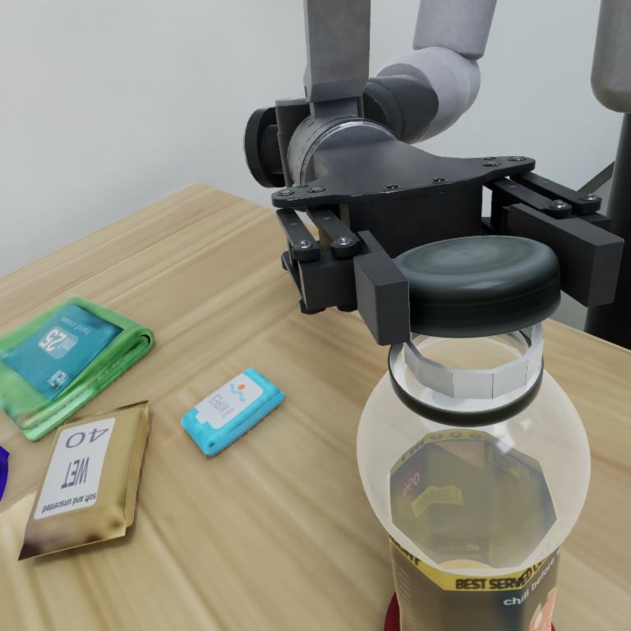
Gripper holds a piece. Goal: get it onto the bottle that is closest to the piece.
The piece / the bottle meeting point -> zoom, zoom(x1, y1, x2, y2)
zoom(370, 180, 630, 440)
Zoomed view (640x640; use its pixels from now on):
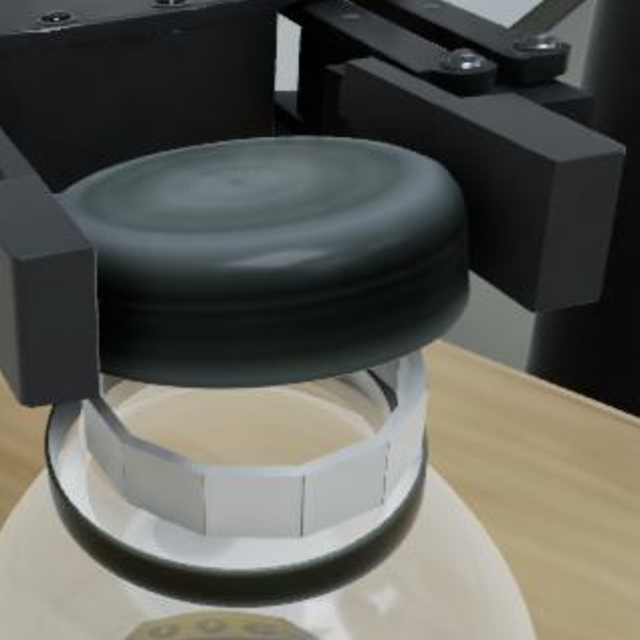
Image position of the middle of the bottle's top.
[245, 359]
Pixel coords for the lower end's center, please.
[244, 304]
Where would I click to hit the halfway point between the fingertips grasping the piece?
[312, 275]
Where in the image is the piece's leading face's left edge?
[43, 317]
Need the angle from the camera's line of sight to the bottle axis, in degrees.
49°
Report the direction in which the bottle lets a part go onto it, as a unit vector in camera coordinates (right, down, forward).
[0.19, 0.77, 0.61]
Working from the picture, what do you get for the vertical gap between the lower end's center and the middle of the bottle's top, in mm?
8.0 mm
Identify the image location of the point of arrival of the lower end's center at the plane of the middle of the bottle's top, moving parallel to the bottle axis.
[244, 363]
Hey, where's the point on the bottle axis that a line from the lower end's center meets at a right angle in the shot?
[245, 300]
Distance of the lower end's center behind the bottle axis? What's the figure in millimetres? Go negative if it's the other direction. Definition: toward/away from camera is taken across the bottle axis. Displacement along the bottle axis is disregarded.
-0.6
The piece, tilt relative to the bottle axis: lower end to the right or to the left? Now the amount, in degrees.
right, 4°
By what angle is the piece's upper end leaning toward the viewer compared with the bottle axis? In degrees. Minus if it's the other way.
-17
